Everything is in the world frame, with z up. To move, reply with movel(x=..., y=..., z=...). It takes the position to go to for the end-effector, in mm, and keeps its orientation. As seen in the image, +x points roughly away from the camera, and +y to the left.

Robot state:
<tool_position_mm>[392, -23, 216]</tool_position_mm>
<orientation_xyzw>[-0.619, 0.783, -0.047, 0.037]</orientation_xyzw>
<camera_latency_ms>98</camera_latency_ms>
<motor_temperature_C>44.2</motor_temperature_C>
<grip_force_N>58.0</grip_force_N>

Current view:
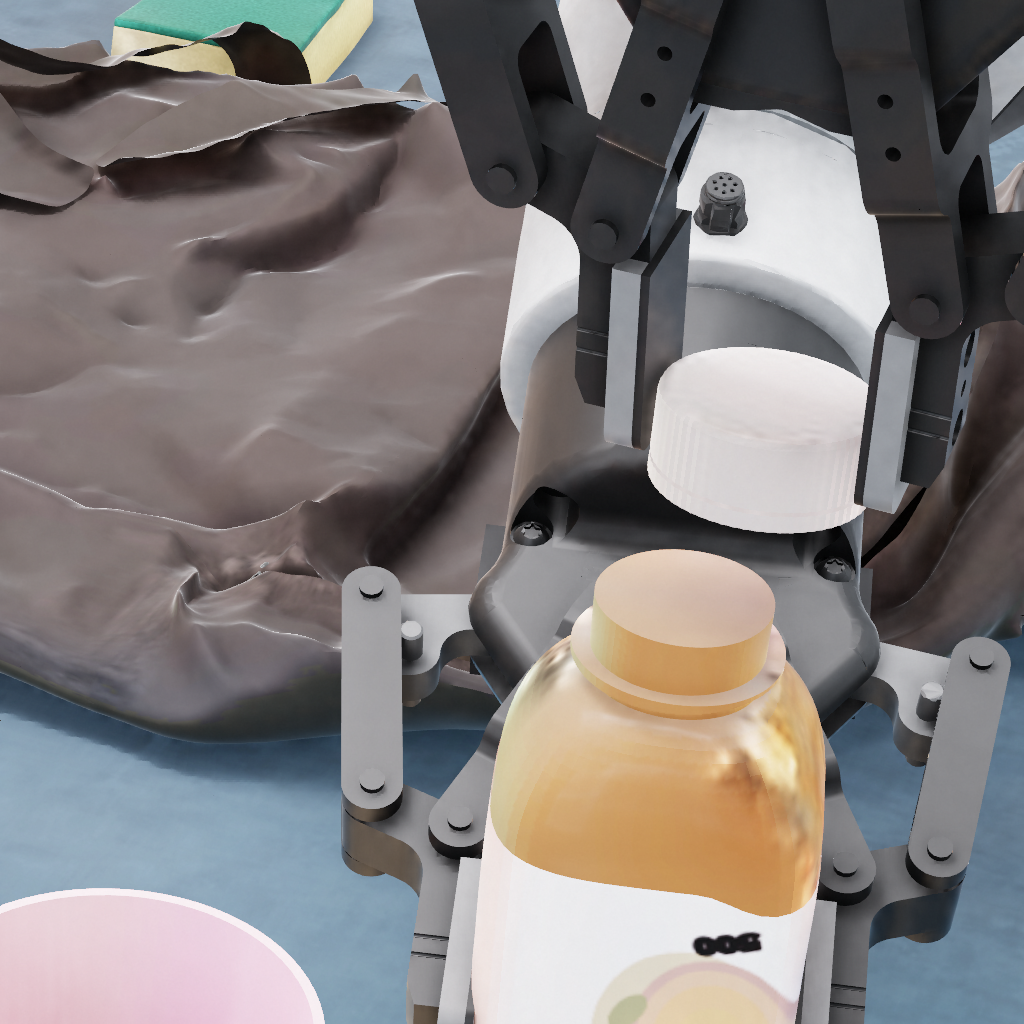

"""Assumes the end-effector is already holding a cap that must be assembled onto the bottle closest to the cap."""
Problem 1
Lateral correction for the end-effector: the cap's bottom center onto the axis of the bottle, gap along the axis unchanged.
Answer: movel(x=392, y=-13, z=216)
